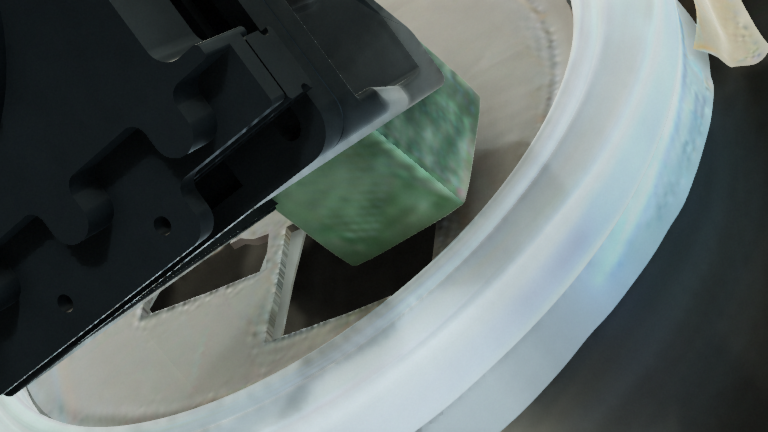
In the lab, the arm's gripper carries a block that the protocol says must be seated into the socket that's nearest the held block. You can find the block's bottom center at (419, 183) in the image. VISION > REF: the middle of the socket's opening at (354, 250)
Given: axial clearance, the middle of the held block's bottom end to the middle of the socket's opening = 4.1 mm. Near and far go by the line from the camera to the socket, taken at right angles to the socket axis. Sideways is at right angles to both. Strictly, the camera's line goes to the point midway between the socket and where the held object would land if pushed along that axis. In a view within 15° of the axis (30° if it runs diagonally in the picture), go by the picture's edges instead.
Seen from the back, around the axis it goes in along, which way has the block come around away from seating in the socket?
Clockwise
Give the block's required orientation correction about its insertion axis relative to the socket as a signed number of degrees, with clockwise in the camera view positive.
-7.4°
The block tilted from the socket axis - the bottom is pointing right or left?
Right
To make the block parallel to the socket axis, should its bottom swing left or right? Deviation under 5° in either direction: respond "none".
Left
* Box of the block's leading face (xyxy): [353, 95, 485, 272]
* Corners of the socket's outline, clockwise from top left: (286, 226), (441, 159), (433, 279), (263, 346)
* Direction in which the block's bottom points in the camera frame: [0.71, 0.56, 0.44]
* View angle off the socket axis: 58.0°
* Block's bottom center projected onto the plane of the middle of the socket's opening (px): (430, 198)
